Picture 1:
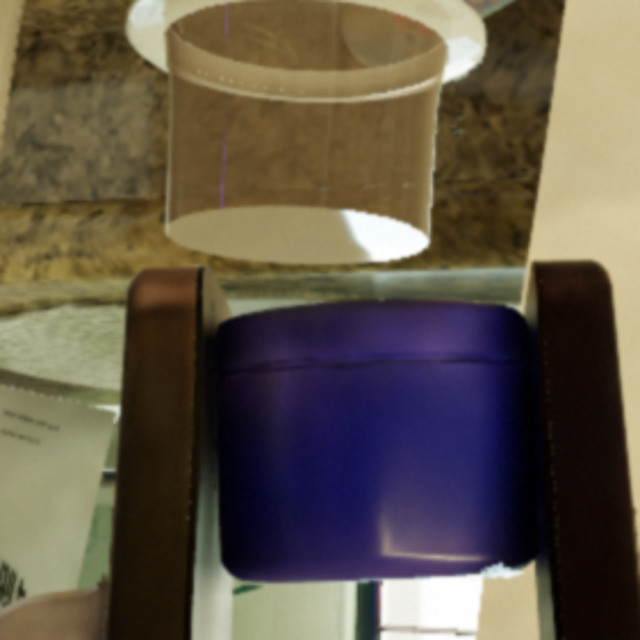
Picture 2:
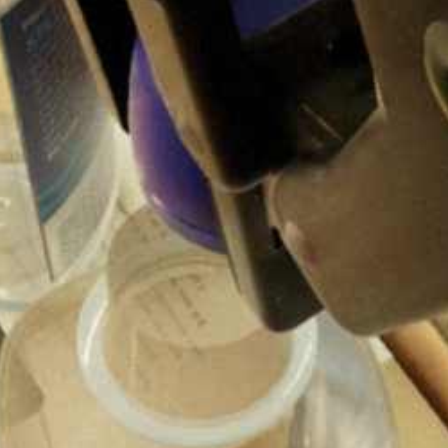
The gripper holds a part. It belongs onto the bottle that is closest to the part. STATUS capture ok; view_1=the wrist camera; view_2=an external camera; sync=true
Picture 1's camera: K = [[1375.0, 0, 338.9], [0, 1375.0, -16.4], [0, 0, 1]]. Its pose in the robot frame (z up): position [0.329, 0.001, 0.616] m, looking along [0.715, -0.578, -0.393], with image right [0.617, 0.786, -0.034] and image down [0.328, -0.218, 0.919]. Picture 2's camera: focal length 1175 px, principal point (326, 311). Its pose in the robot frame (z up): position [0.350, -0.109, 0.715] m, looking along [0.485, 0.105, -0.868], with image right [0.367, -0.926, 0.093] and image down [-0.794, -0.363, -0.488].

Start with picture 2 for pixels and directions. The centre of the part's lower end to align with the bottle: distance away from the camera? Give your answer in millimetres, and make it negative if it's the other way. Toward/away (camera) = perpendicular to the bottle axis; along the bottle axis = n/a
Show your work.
Picture 2: leading end at (254, 169), bottle at (198, 265)
Picture 1: leading end at (369, 322), bottle at (296, 238)
Let g be the gap along the axis, d the offset away from picture 2's camera, and s the offset to the right in picture 2
s ≈ 6.6 mm
In picture 2 it looks 12.2 mm out along the axis: 0.52 g + 0.85 d - 0.04 s = 12.2
In picture 1 it looks 7.4 mm out along the axis: 0.98 g + 0.1 d + 0.19 s = 7.4
Solving: g = 5.1 mm, d = 11.5 mm
So: -11.5

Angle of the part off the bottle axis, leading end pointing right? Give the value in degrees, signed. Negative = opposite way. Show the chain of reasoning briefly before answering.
Leading end at (254, 169)
10 mm back along its center line: (257, 114)
If it were straight, that would be at (258, 119)
The difference has a component of 0.8 px left
At about 8.38 px/mm, that's 0.8 / 8.38 = 0.1 mm
Its rear end leans asin(0.1 / 10) = 1° that way, so its leading end points right
So: 1

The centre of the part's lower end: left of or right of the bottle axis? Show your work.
Leading end at (254, 169), bottle at (198, 265)
Gap along the axis ≈ 5.1 mm
Pushed straight on, it lands at (253, 192)
Its miss has a component of 51.6 px right
Scale that way ≈ 7.85 px/mm
Offset = 51.6 / 7.85 = 6.6 mm
So: right

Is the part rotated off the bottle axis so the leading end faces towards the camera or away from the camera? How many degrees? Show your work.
Leading end at (254, 169)
10 mm back along its center line: (257, 114)
If it were straight, that would be at (258, 119)
The difference has a component of 5.2 px away from the camera
At about 6.62 px/mm, that's 5.2 / 6.62 = 0.8 mm
Its rear end leans asin(0.8 / 10) = 5° that way, so its leading end points towards the camera
So: towards, 5°
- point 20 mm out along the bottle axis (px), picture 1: (284, 481)
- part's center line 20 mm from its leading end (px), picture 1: (379, 553)
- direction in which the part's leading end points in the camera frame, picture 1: [-0.04, -0.93, 0.36]
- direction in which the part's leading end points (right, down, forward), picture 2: [-0.08, 0.55, 0.83]
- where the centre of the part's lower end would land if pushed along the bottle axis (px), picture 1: (370, 268)

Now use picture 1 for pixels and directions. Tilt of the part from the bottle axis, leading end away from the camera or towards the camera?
towards

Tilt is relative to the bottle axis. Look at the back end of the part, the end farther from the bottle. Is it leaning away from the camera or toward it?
Away

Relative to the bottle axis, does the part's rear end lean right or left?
right

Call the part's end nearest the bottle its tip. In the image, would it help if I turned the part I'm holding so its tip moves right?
Yes
